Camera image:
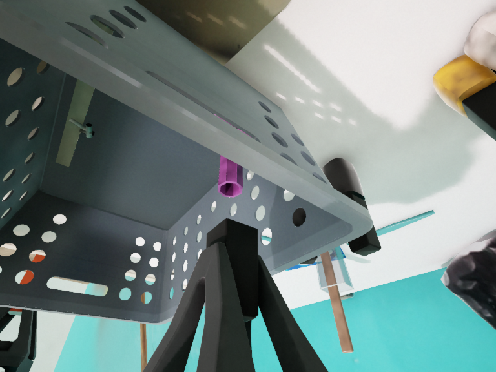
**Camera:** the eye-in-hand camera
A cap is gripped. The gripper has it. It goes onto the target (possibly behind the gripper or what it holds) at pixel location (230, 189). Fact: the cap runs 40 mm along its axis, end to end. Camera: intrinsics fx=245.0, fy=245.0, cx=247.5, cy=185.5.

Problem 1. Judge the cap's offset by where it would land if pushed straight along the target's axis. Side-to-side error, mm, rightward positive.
2 mm
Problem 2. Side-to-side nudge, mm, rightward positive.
-2 mm
